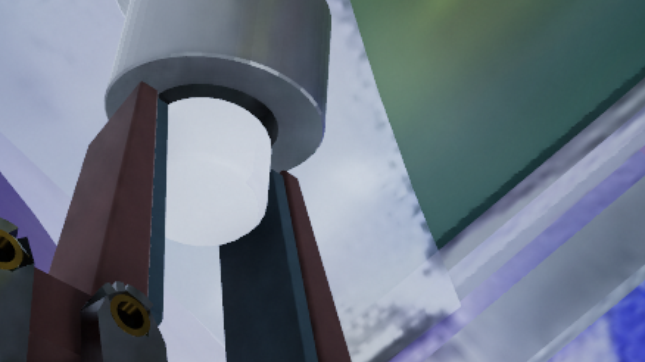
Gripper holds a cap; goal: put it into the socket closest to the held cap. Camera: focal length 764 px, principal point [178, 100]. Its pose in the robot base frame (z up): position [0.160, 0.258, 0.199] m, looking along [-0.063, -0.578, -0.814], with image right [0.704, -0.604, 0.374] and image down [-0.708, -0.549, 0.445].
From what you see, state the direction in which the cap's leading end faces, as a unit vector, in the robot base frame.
[0.50, -0.17, -0.85]

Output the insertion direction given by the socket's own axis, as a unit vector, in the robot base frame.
[0.65, 0.02, -0.76]

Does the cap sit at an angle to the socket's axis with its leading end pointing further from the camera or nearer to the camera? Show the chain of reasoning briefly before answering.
Leading end at [207, 146]
10 mm back along its center line: [201, 179]
If it were straight, that would be at [200, 186]
The difference has a component of 5.8 px nearer to the camera
At about 2.29 px/mm, that's 5.8 / 2.29 = 2.5 mm
Its back end leans asin(2.5 / 10) = 14° that way, so its leading end points further from the camera
=> Further

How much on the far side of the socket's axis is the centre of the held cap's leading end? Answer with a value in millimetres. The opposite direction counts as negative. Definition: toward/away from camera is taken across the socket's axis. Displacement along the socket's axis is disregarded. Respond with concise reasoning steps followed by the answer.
Leading end at [207, 146], socket at [212, 124]
Gap along the axis ≈ 7.7 mm
Pushed straight in, it lands at [211, 117]
Its miss has a component of 7.2 px nearer to the camera
Scale that way ≈ 2.43 px/mm
Offset = 7.2 / 2.43 = 3.0 mm
=> -3.0

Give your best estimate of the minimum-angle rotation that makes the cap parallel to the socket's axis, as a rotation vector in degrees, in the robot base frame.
[8, -10, 7]

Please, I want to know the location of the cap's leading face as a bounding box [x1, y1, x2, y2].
[144, 97, 270, 190]

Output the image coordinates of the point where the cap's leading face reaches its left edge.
[143, 135]

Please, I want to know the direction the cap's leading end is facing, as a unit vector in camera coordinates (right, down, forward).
[0.14, -0.64, 0.75]

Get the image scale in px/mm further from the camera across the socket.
2.4
